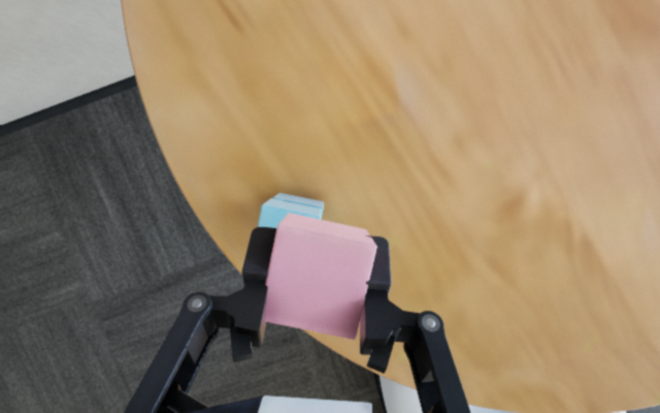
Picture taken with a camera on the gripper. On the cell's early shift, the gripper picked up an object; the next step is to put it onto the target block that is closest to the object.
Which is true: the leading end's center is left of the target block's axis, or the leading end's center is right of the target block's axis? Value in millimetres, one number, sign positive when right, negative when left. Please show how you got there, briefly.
Leading end at (319, 259), target block at (285, 239)
Gap along the axis ≈ 48.8 mm
Pushed straight on, it lands at (321, 234)
Its miss has a component of 35.9 px right
Scale that way ≈ 1.99 px/mm
Offset = 35.9 / 1.99 = 18.0 mm
Final answer: 18.0
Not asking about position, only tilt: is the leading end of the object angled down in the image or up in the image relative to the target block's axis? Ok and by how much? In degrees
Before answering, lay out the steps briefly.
Leading end at (319, 259)
30 mm back along its center line: (317, 283)
If it were straight, that would be at (316, 285)
The difference has a component of 2.6 px up in the image
At about 3.26 px/mm, that's 2.6 / 3.26 = 0.8 mm
Its tail end leans asin(0.8 / 30) = 2° that way, so its leading end points down in the image
Final answer: 2° down
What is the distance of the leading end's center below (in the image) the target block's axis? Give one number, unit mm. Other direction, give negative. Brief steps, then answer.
Leading end at (319, 259), target block at (285, 239)
Gap along the axis ≈ 48.8 mm
Pushed straight on, it lands at (321, 234)
Its miss has a component of 5.5 px up in the image
Scale that way ≈ 1.96 px/mm
Offset = 5.5 / 1.96 = 2.8 mm
Final answer: -2.8
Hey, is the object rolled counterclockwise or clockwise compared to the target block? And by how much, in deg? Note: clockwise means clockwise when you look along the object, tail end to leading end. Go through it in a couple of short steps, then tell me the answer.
Across its leading end, its midline runs from (279, 251) to (358, 267)
Matched to the target block, that would run from (279, 251) to (358, 267)
So it's rolled about 0°
Final answer: 0°
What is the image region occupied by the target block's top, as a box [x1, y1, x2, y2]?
[250, 204, 320, 274]
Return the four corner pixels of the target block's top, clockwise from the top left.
(261, 204), (320, 216), (308, 274), (250, 262)
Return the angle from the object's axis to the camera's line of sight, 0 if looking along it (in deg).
14
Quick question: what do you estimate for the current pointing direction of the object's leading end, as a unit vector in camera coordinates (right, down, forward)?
[-0.01, -0.10, 1.00]
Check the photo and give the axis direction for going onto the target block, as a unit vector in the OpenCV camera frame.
[-0.01, -0.12, 0.99]
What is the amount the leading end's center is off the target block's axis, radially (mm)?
18.3
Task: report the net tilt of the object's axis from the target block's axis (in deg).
2
